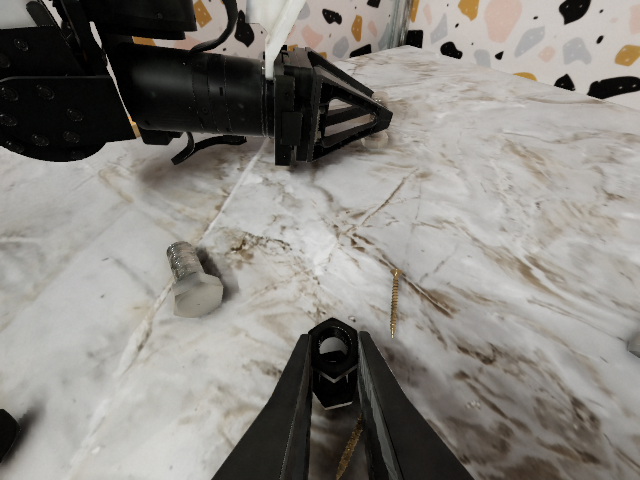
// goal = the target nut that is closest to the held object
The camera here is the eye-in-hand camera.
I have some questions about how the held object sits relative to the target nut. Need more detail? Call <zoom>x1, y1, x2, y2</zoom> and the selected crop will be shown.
<zoom>240, 280, 430, 470</zoom>
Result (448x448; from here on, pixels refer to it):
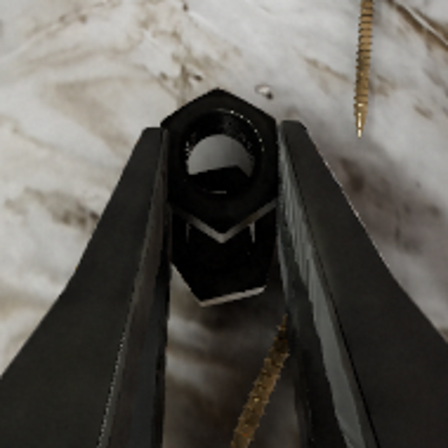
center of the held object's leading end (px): (219, 170)
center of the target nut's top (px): (219, 228)
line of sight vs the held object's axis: 12°
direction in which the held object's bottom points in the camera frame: [0.05, 0.61, 0.79]
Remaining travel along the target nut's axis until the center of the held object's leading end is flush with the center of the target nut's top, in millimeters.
Can't tell exactly when looking along the axis: probably 3 to 16 mm. A side view would help.
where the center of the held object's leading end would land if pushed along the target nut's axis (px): (219, 177)
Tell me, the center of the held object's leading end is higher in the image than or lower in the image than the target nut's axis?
higher
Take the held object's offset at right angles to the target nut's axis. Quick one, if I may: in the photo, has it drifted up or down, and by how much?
Up, 8.8 mm
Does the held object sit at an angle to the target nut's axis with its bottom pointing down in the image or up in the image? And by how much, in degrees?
2° up
